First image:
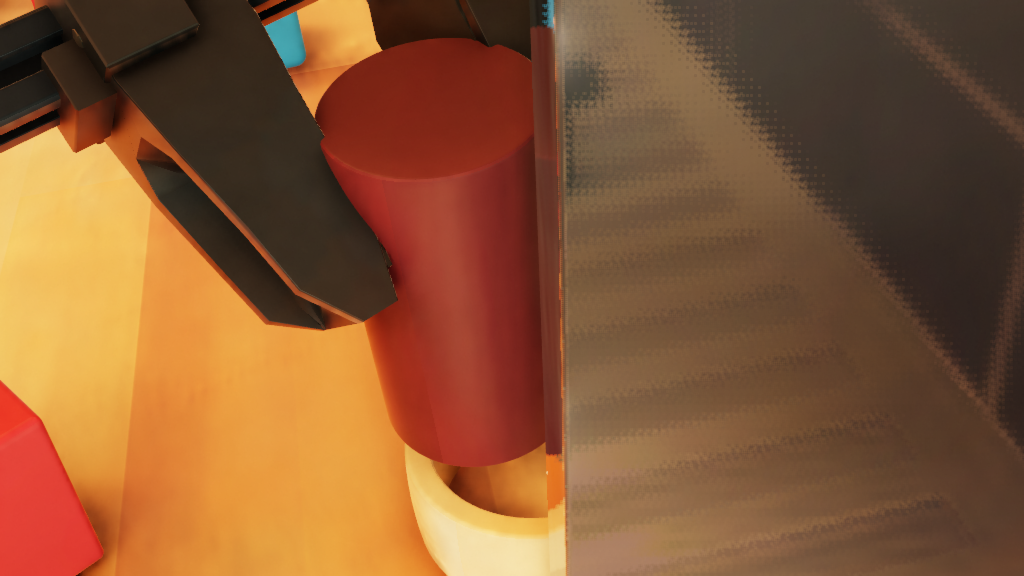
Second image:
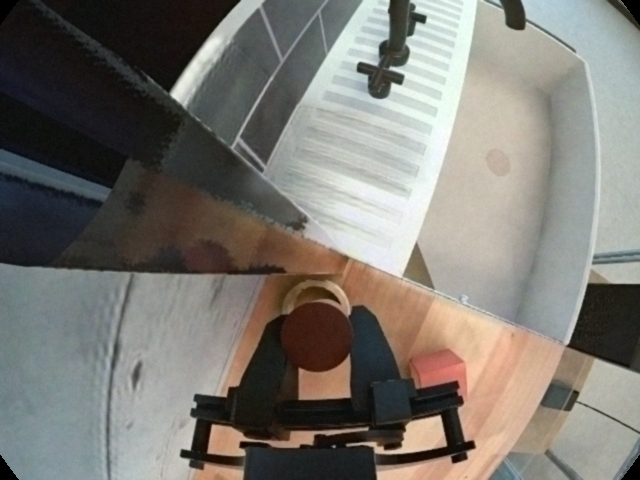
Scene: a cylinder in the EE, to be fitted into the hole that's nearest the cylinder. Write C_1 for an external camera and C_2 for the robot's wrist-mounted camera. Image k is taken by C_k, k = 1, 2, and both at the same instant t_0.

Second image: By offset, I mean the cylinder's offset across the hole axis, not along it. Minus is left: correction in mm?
-6.9 mm
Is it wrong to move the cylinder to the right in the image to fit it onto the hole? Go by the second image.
Yes
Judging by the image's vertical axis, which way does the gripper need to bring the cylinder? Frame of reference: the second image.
Up
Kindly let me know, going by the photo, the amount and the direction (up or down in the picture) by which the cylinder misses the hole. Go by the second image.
Down, 3.5 mm
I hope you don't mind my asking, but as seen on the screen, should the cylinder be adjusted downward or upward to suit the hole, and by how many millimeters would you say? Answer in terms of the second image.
Upward, 3.5 mm
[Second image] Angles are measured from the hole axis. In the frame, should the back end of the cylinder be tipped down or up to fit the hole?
down
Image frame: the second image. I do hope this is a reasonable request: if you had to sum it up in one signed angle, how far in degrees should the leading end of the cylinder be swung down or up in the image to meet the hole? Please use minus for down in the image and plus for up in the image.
+6°
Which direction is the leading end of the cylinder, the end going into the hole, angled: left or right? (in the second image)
left
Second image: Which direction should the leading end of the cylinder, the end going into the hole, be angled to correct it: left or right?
right
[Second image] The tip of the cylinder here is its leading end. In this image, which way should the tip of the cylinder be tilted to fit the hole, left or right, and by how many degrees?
Right, 3 degrees
